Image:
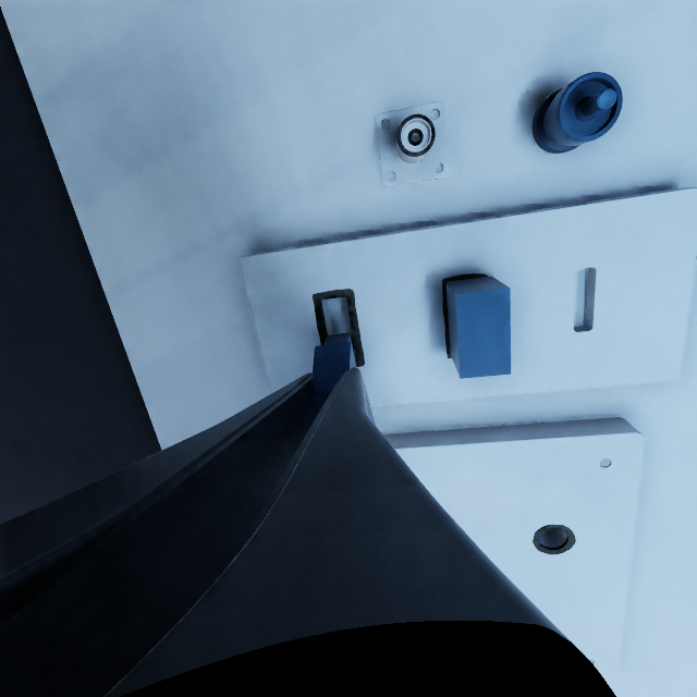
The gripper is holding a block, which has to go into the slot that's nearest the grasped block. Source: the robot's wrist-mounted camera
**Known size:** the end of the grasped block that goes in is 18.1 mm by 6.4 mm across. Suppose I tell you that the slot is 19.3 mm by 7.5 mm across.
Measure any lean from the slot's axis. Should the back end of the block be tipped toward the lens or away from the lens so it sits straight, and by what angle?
Toward the lens, 4°
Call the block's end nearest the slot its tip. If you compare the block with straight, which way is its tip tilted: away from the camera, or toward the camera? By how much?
Toward the camera, 4 degrees
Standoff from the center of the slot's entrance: 3 mm
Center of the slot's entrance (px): (338, 330)
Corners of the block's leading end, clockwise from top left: (327, 335), (349, 332), (360, 388), (339, 391)
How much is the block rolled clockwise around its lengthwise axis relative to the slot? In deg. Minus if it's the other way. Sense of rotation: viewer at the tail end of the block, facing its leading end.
-1
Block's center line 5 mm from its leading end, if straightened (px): (342, 369)
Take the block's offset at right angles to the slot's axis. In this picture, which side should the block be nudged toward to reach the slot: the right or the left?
It should be nudged toward the left.
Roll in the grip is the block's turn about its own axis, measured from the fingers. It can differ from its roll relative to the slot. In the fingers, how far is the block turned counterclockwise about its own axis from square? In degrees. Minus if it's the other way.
0
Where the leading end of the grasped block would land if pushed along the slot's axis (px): (345, 358)
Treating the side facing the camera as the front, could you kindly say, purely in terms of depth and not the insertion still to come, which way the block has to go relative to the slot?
Toward the front
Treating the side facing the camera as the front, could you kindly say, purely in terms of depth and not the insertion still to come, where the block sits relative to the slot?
Behind it
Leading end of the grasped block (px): (344, 362)
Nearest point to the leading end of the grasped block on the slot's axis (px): (337, 334)
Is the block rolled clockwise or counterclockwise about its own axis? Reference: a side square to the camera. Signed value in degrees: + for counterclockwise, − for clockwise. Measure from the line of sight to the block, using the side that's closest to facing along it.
22
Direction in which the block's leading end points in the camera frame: [0.09, -0.41, 0.91]
